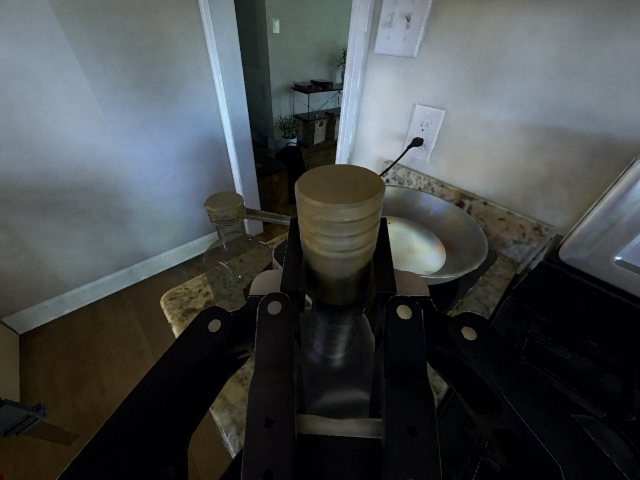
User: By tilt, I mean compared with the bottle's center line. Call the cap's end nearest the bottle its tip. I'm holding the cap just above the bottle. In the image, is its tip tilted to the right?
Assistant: Yes
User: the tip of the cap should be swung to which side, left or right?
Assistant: left
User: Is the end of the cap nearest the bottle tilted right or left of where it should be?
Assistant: right
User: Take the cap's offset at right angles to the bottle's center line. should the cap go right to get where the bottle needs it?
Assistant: yes
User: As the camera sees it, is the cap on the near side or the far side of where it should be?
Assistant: the near side
